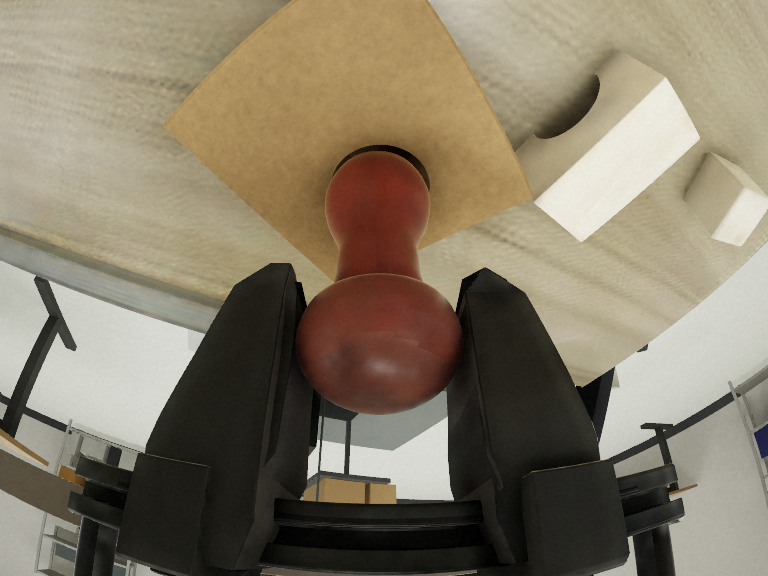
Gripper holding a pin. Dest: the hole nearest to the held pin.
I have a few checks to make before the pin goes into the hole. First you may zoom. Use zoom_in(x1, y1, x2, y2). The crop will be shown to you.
zoom_in(170, 80, 610, 520)
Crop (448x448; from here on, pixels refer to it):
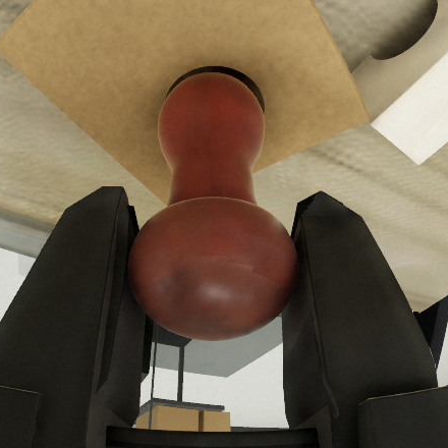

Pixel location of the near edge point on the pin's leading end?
(211, 70)

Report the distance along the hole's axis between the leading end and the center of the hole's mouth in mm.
3.1 mm

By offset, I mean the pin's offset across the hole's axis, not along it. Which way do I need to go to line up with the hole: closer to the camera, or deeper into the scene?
Deeper into the scene.

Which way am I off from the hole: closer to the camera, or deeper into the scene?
Closer to the camera.

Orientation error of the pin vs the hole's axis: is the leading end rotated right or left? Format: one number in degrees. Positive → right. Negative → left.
-1

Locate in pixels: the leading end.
(211, 111)

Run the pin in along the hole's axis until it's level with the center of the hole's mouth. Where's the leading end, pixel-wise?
(211, 104)

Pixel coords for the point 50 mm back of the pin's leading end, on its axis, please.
(213, 286)

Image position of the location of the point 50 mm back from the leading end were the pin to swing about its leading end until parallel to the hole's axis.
(207, 288)

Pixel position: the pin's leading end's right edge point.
(257, 112)
